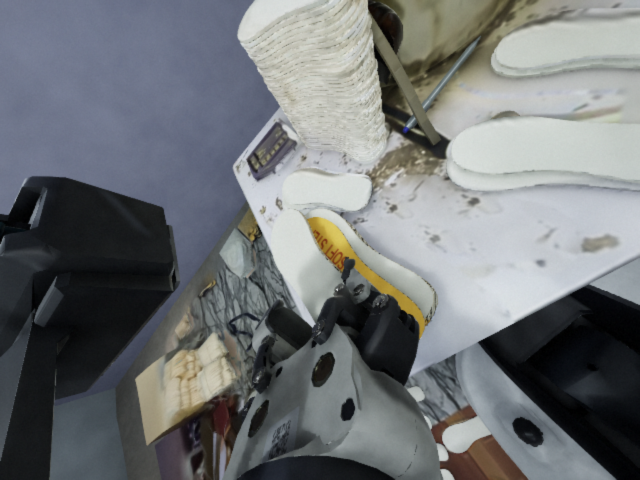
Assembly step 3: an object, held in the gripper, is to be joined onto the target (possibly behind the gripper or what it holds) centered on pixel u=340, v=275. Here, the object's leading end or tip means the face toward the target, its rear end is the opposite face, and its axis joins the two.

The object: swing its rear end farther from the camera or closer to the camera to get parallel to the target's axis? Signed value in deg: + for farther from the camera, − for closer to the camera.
-16
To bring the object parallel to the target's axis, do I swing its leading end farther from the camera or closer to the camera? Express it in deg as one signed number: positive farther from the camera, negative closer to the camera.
+16
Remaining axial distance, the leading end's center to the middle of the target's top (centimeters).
Hard to tell at this size: about 2.4 to 4.8 cm. A closer look would help.
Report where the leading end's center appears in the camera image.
x=304, y=265
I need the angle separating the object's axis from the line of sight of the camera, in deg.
51
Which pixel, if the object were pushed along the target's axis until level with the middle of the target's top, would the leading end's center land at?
x=319, y=268
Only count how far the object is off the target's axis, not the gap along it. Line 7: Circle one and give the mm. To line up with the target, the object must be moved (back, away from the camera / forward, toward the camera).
Forward, toward the camera, 31 mm
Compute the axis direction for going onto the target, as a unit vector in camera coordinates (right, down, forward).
[0.50, 0.22, 0.84]
